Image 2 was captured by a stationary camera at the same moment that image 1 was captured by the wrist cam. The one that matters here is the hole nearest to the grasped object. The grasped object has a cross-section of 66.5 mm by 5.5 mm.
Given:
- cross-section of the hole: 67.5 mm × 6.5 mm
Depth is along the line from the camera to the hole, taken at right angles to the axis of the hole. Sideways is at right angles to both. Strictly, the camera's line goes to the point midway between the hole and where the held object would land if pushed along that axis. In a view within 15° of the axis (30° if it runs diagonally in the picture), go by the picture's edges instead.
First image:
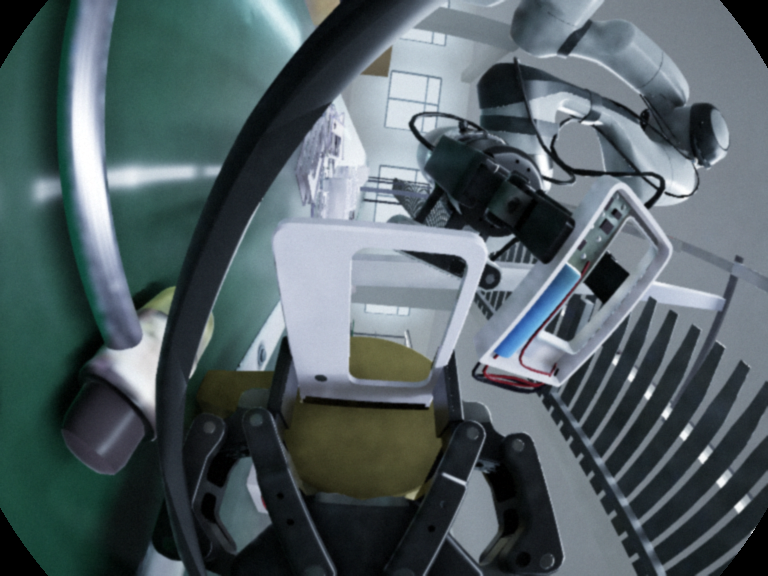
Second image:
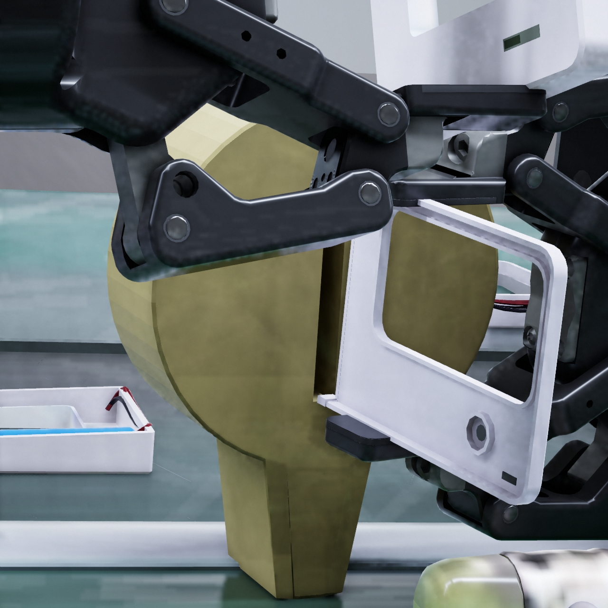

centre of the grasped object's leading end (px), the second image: (336, 287)
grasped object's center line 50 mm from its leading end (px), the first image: (371, 337)
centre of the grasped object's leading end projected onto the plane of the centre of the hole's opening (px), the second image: (331, 285)
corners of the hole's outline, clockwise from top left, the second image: (328, 166), (349, 166), (333, 400), (313, 401)
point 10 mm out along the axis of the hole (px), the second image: (346, 292)
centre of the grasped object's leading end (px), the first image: (365, 400)
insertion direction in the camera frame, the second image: [-0.41, -0.22, 0.89]

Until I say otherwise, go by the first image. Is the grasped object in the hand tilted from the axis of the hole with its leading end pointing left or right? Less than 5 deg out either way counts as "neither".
neither
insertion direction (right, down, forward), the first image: [-0.12, 0.84, 0.53]

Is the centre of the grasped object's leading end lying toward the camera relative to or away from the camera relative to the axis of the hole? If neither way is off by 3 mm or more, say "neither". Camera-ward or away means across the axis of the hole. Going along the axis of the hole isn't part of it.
neither
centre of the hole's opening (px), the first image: (365, 403)
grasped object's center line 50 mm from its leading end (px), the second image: (436, 333)
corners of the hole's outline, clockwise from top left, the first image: (302, 393), (427, 400), (429, 409), (300, 402)
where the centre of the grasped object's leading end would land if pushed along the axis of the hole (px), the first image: (365, 403)
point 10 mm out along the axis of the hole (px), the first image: (366, 391)
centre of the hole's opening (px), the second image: (331, 285)

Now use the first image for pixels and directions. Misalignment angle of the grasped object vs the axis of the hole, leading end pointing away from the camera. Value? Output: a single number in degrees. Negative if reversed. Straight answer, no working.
7
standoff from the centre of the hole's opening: 3.1 mm

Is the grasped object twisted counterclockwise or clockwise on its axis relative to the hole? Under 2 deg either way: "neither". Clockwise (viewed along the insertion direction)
neither

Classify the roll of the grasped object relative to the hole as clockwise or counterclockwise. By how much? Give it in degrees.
clockwise, 1 deg
